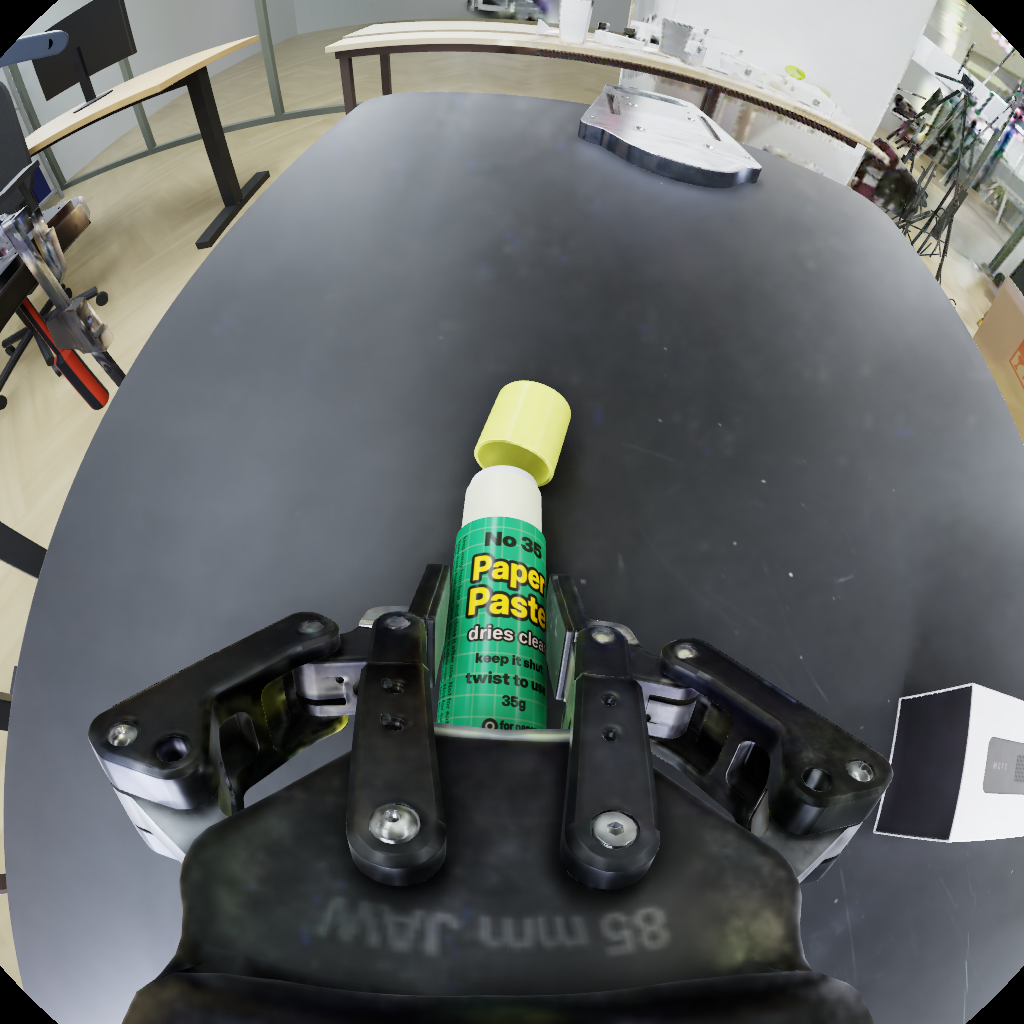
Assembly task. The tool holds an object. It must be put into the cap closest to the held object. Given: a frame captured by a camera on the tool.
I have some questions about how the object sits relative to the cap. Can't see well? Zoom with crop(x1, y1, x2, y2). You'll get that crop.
crop(240, 310, 690, 760)
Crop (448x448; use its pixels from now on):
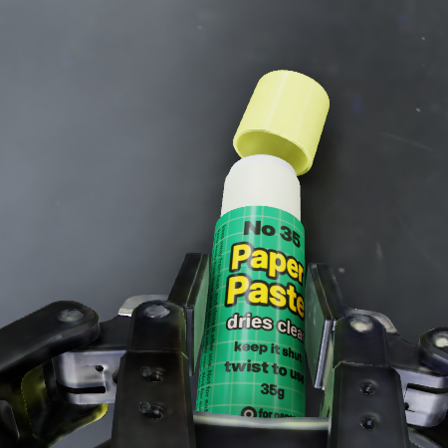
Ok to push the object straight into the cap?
Not yet. Swing the object's back end 13 degrees to the left and 16 degrees away from the viewer, pivoting on its leading end. Move the object 3 mm toward the viewer. Then slide it straight in.
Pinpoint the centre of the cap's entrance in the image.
[271, 154]
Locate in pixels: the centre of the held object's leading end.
[262, 176]
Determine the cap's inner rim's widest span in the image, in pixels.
74 px
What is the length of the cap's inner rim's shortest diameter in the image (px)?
37 px
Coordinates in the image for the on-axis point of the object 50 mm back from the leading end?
[256, 301]
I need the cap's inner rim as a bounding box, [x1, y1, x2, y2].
[237, 131, 308, 174]
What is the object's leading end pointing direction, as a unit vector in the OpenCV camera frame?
[0.03, -0.79, 0.62]
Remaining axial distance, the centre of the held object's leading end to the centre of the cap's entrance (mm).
9 mm
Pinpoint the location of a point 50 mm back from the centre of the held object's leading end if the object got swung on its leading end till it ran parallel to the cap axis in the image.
[216, 305]
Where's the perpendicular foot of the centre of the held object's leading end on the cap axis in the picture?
[264, 173]
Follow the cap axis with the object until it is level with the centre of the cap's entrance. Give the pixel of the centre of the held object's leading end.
[269, 157]
